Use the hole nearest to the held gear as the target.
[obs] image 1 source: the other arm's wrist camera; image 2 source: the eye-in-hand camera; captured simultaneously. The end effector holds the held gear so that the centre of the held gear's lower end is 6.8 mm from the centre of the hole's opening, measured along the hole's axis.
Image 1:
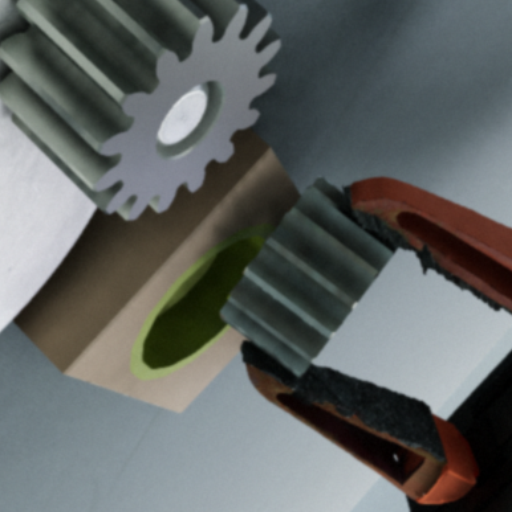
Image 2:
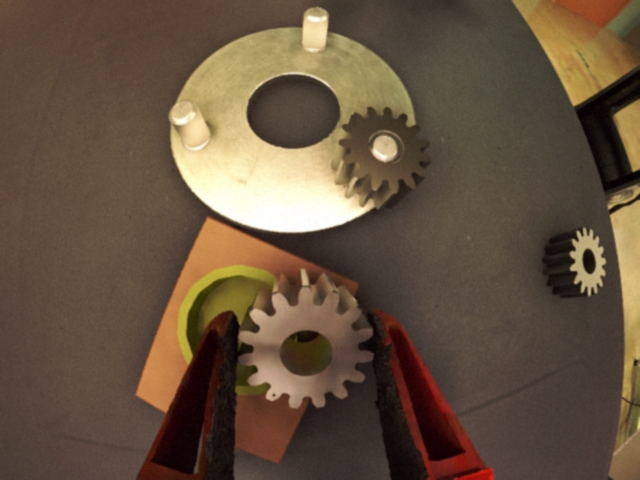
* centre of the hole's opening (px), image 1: (207, 304)
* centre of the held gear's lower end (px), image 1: (269, 247)
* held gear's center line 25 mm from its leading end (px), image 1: (351, 309)
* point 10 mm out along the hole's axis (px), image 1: (233, 330)
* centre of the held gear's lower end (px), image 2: (303, 323)
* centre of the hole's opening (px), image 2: (239, 332)
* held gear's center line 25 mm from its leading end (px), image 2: (306, 353)
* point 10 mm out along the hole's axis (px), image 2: (234, 335)
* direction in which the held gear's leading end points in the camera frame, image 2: [-0.09, -0.10, 0.99]
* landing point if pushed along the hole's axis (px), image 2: (302, 322)
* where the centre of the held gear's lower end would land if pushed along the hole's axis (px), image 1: (250, 229)
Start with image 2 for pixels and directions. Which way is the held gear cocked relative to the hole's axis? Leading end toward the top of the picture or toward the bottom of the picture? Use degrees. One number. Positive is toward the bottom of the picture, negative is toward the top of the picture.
-16
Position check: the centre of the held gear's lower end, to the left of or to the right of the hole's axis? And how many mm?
right, 25.2 mm
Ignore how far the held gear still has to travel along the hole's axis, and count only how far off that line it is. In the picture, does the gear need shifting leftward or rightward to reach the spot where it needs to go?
It needs shifting leftward.
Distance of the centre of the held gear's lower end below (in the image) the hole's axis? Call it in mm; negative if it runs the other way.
-4.4
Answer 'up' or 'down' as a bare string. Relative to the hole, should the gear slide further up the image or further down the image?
down
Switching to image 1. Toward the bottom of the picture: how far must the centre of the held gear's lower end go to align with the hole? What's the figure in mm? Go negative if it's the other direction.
+21.3
